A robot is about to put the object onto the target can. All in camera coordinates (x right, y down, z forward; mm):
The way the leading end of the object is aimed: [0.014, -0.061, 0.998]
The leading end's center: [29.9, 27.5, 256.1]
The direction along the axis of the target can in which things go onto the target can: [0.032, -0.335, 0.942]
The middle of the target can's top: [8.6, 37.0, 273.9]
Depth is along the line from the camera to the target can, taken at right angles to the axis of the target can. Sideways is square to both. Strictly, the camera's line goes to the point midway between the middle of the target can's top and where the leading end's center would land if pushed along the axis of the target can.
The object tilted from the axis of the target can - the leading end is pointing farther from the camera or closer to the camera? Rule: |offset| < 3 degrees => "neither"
Farther
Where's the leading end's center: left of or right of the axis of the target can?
Right
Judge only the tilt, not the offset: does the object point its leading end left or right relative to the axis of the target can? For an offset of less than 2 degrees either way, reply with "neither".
Left
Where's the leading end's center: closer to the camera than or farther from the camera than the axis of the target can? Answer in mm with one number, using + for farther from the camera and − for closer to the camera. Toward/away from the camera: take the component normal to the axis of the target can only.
-12.8
